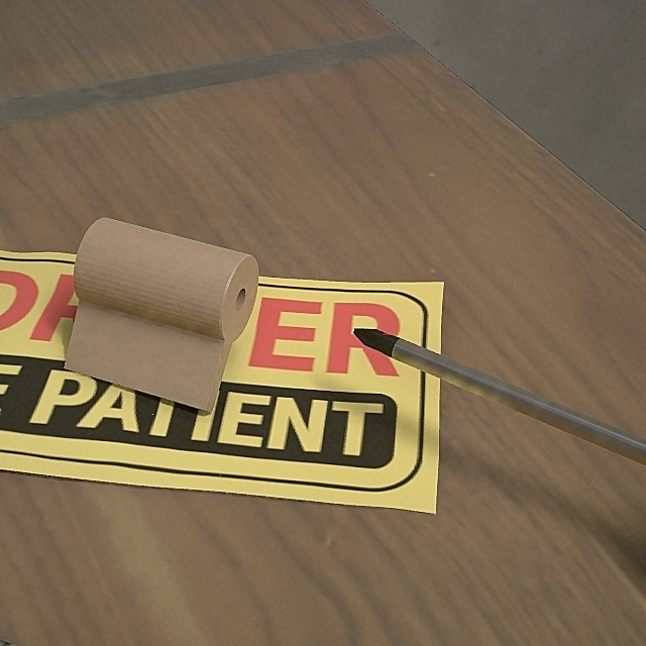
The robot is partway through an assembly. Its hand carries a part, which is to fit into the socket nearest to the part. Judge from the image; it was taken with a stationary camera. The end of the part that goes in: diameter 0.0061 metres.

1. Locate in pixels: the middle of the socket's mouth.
(240, 299)
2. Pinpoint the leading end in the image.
(354, 330)
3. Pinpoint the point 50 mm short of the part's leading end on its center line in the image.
(515, 398)
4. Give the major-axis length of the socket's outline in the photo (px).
23 px
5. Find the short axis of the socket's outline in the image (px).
8 px
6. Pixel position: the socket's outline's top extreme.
(243, 288)
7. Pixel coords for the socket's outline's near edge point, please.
(236, 298)
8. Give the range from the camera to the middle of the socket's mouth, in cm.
36.8 cm
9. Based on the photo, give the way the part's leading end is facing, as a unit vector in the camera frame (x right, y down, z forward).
[-0.82, -0.35, 0.45]
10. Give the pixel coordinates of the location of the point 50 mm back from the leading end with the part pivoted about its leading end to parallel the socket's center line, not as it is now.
(530, 378)
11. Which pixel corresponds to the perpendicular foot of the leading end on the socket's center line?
(354, 330)
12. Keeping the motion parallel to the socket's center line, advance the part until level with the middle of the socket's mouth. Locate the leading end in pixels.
(240, 299)
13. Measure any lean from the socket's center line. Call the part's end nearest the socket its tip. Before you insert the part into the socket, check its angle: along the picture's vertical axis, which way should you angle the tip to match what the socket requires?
Down
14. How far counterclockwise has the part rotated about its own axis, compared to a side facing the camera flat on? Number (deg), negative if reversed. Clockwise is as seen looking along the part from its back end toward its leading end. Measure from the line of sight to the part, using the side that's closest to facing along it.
13
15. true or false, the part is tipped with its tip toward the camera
false
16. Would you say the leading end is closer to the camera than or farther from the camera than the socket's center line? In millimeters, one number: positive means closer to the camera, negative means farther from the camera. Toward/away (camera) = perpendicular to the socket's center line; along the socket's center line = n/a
0.3
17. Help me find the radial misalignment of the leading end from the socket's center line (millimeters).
0.3 mm
